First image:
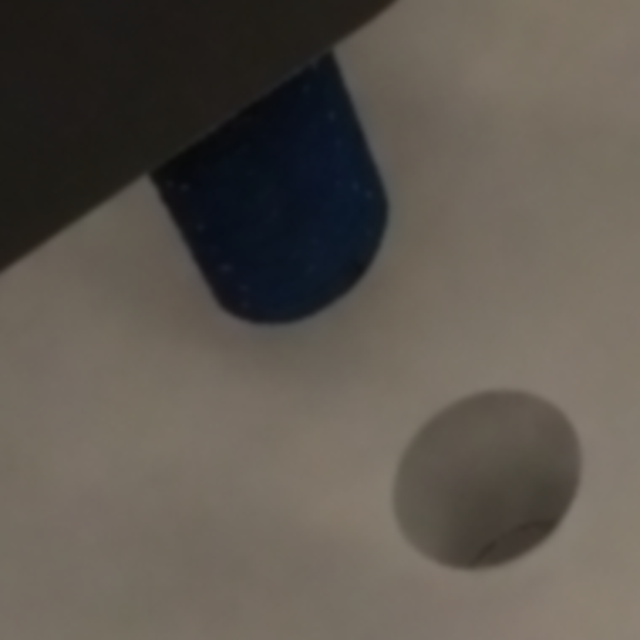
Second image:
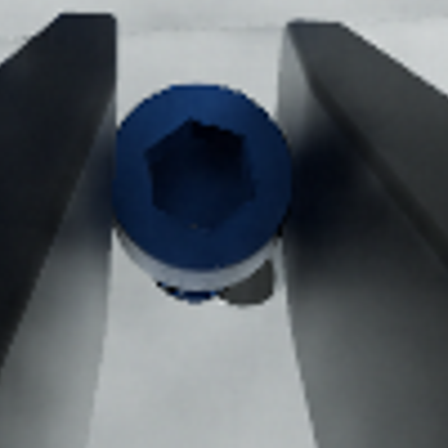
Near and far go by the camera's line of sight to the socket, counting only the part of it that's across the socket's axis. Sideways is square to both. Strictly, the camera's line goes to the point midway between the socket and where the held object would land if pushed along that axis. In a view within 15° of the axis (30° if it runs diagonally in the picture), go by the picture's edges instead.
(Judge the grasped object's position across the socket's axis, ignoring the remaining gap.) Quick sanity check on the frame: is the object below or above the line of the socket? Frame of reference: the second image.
Below

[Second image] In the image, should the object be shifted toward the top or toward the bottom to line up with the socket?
Toward the top

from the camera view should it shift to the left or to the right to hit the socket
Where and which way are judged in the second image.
to the right

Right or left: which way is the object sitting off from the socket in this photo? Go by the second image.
left

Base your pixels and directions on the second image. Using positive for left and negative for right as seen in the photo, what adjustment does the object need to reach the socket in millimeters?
-5.3 mm

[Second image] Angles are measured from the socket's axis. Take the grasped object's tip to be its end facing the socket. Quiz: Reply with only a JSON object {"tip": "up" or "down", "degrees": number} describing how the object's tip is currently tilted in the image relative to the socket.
{"tip": "down", "degrees": 2}

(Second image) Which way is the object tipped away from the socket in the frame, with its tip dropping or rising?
dropping

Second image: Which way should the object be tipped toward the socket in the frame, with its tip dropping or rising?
rising
